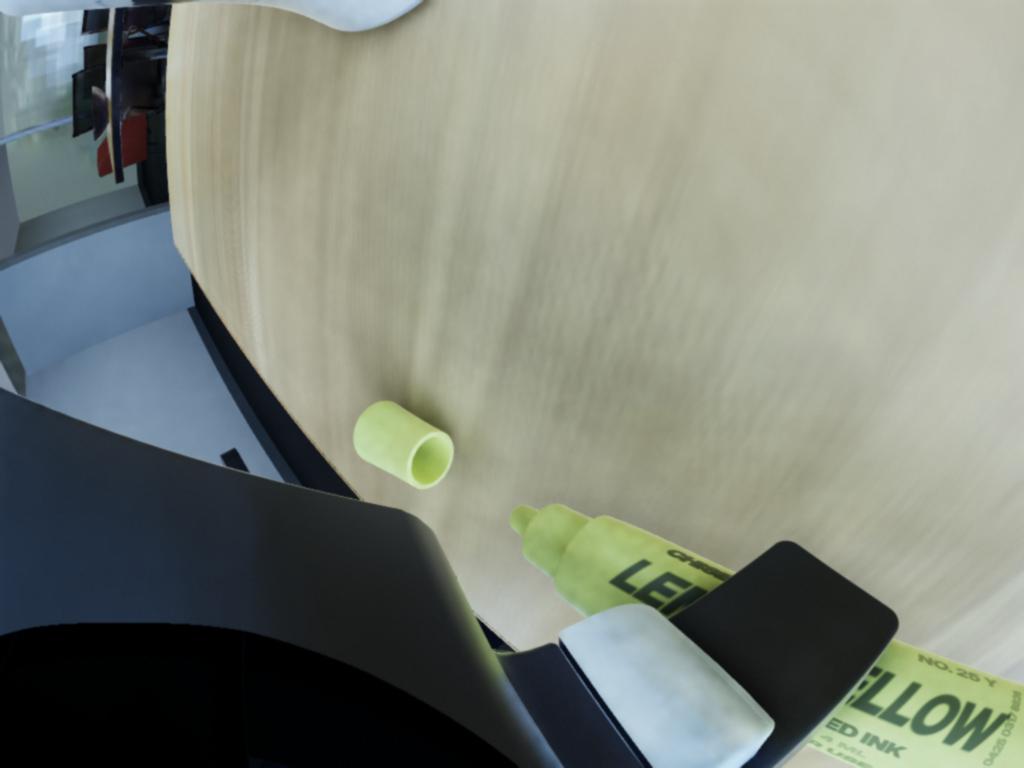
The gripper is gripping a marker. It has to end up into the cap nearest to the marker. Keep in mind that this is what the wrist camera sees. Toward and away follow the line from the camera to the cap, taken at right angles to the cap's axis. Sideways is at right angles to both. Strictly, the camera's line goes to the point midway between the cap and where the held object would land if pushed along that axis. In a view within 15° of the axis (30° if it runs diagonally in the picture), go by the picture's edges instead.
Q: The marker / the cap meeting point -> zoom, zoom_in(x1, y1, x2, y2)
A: zoom_in(310, 250, 740, 680)
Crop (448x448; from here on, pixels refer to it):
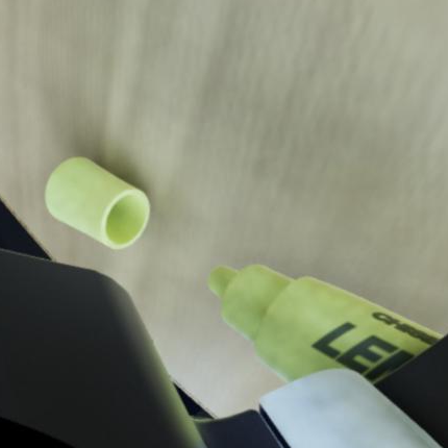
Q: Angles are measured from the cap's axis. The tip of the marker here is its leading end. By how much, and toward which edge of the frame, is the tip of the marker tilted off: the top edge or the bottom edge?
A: 4° toward the top edge
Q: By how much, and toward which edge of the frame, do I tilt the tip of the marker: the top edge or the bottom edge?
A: 4° toward the bottom edge
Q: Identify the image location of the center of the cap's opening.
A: (126, 219)
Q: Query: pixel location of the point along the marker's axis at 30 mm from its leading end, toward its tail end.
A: (342, 351)
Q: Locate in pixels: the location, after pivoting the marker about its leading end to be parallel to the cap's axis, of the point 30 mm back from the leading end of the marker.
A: (355, 343)
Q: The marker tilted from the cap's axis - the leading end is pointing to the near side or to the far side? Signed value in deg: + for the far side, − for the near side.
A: 9
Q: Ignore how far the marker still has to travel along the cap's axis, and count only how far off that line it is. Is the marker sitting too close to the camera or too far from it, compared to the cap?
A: Too close
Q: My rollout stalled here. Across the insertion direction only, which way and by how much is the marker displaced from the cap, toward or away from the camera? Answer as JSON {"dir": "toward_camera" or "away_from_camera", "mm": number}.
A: {"dir": "toward_camera", "mm": 9}
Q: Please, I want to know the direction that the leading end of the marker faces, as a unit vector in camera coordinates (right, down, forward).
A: [-0.66, -0.23, 0.71]
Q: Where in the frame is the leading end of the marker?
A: (210, 273)
